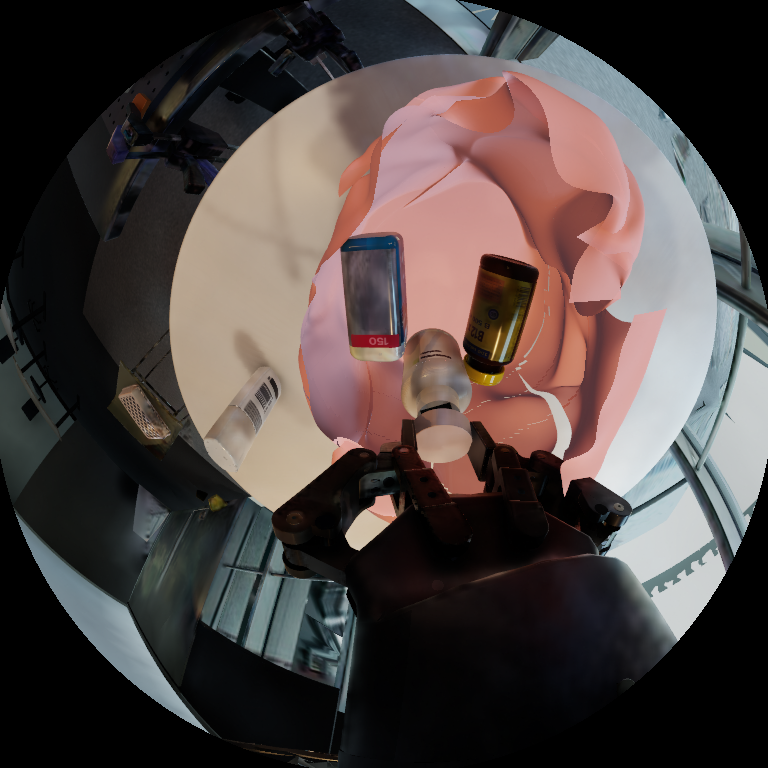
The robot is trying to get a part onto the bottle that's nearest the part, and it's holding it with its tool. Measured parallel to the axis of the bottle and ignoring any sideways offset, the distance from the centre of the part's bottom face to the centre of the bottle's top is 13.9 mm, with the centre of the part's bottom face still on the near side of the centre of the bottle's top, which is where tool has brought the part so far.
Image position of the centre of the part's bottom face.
[440, 429]
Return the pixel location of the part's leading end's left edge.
[410, 432]
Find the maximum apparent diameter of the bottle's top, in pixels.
44
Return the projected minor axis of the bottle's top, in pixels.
32
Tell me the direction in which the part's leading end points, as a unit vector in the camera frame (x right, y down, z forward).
[0.09, -0.63, 0.77]
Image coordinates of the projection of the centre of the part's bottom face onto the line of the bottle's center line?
[440, 431]
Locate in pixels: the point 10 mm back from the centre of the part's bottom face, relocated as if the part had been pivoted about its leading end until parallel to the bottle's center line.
[441, 441]
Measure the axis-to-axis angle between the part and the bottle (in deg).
4
